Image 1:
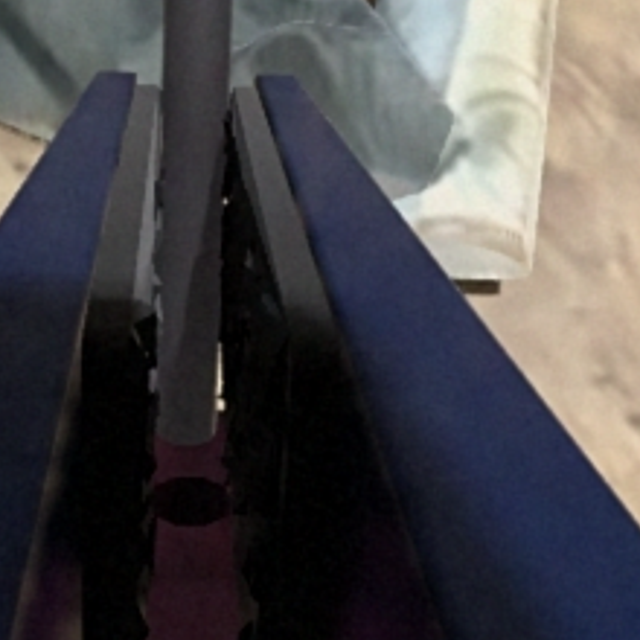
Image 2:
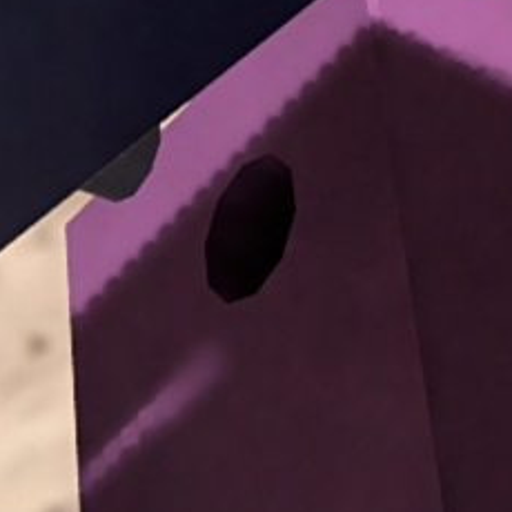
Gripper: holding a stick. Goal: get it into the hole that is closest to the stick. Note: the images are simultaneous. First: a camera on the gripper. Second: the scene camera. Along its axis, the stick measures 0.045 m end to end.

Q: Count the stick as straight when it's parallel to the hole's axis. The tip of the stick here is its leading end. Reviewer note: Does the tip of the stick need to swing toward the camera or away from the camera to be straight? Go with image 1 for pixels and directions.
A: The tip needs to swing 2° toward the camera.

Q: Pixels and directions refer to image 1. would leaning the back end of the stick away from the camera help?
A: yes

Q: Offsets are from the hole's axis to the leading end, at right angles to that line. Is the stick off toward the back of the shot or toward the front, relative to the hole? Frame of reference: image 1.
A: Toward the front

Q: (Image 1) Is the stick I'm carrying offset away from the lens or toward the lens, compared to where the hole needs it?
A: It's offset toward the lens.
